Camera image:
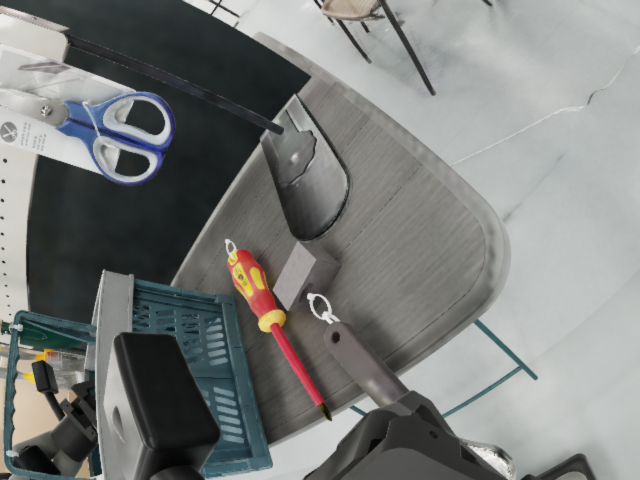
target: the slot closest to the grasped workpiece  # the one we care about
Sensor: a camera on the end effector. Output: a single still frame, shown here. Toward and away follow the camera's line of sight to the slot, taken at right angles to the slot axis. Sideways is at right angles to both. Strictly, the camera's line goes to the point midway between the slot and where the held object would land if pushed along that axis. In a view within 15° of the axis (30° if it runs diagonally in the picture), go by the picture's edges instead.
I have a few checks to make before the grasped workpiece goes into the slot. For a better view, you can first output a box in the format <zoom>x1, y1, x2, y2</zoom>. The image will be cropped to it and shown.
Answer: <zoom>250, 250, 350, 350</zoom>
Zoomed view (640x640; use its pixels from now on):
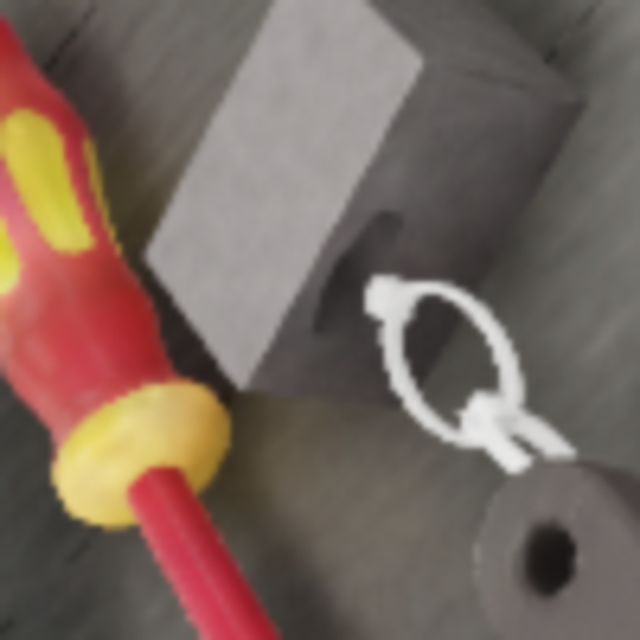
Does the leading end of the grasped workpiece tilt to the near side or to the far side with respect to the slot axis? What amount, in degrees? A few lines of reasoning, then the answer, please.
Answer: If it were straight, the grasped workpiece would be seen about 49° from end-on
It's seen about 48° from end-on
Its back end leans 49 - 48 = 1° to the near side, so its leading end points to the far side
So: Far side, 1°
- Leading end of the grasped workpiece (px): (377, 281)
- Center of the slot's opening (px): (357, 274)
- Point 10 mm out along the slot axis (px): (398, 324)
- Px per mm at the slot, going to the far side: 5.6
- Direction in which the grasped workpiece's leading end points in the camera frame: [-0.51, -0.44, 0.74]
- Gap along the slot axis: 1.3 mm
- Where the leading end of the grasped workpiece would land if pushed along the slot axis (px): (371, 275)
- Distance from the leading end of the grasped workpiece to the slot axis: 2.2 mm
